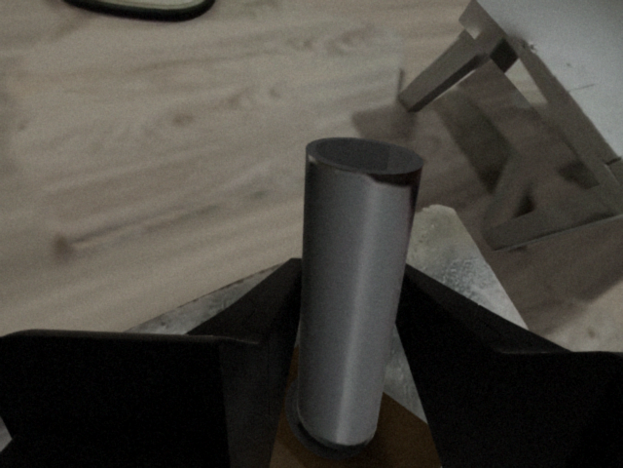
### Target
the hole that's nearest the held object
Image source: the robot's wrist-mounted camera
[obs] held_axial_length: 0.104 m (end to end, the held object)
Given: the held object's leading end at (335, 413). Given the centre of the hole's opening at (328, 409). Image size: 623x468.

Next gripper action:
Swing the held object's tail end 2° to the left and 11° nearer to the camera, pivoting on its leading end. Shift the held object 3 mm to the left and 5 mm further from the camera. Then slide it straight in.
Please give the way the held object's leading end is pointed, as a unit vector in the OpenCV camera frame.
[-0.04, 0.92, 0.39]
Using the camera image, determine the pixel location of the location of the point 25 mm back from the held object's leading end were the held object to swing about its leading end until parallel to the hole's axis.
(337, 376)
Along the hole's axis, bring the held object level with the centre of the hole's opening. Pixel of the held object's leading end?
(334, 422)
